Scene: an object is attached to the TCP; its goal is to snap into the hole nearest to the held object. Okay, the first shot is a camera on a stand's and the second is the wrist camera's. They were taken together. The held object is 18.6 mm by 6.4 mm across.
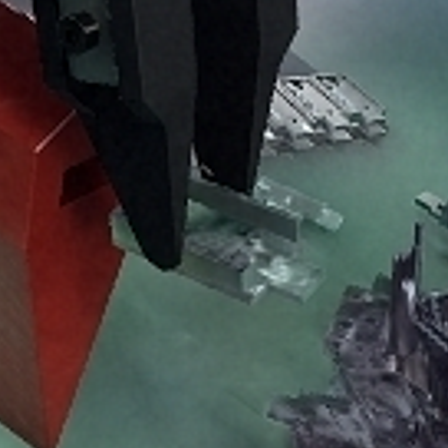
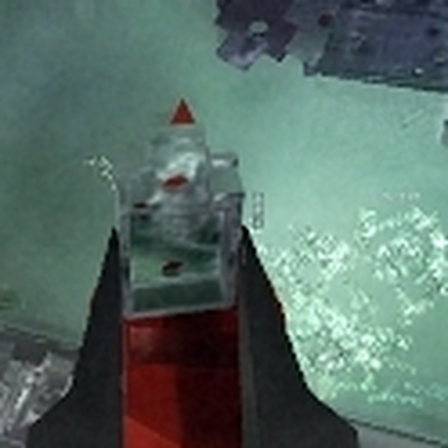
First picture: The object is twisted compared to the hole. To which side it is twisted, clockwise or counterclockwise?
Counterclockwise
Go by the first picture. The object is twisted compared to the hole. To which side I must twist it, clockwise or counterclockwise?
Clockwise
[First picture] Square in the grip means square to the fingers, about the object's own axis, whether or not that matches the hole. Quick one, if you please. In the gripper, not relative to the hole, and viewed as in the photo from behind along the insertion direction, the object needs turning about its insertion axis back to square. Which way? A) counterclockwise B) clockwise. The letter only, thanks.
B
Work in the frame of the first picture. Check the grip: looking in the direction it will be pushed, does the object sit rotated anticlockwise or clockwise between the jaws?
It sits rotated anticlockwise between the jaws.
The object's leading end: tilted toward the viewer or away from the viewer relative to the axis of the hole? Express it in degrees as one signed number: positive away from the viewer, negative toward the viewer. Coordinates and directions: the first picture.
+6
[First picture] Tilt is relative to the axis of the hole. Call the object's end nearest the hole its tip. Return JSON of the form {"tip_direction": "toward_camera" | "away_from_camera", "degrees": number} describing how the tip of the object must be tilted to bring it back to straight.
{"tip_direction": "toward_camera", "degrees": 6}
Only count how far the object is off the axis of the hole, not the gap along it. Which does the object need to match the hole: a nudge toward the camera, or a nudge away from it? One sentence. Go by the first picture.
It needs a nudge toward the camera.
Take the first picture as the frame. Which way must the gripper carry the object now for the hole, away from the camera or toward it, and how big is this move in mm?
Toward the camera, 3.6 mm.
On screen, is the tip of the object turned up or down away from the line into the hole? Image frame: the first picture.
down
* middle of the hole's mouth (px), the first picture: (99, 171)
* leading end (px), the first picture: (141, 203)
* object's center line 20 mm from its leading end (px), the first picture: (229, 240)
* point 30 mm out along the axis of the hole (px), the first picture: (227, 252)
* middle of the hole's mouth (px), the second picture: (187, 347)
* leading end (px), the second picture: (175, 297)
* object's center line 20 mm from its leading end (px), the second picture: (177, 221)
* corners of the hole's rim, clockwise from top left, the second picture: (129, 327), (244, 333), (247, 369), (127, 363)
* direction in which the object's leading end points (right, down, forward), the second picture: [0.05, 0.76, 0.65]
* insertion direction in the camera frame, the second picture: [0.03, 0.86, 0.51]
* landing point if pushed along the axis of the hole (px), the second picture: (173, 334)
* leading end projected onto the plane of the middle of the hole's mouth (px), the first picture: (105, 181)
